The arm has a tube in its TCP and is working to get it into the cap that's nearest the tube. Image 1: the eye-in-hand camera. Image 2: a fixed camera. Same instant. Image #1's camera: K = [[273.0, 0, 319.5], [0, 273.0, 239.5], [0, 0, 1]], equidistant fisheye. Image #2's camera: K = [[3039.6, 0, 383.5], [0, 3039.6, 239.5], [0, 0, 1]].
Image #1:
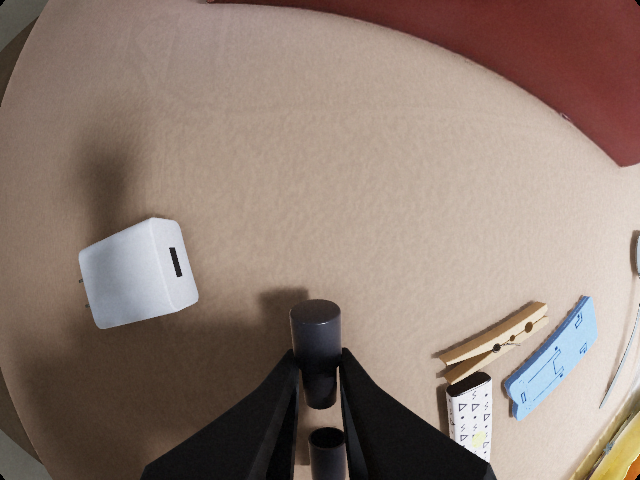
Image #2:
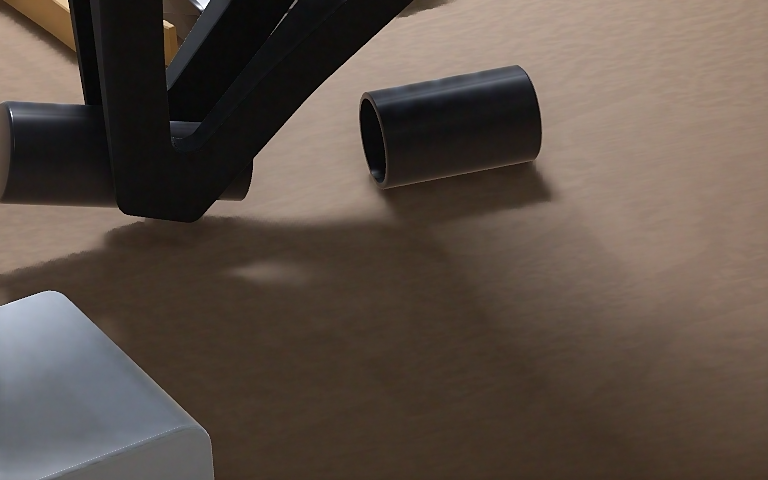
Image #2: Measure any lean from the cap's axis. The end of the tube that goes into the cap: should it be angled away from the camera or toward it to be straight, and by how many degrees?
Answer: Toward the camera, 8°
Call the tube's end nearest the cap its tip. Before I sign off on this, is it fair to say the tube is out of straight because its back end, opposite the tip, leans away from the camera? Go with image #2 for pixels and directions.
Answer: No
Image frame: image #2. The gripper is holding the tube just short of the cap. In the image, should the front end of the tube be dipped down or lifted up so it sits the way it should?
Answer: up
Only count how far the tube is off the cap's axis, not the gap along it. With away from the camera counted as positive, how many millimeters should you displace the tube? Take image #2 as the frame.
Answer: 2.6 mm
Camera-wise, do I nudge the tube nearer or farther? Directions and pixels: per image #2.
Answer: farther
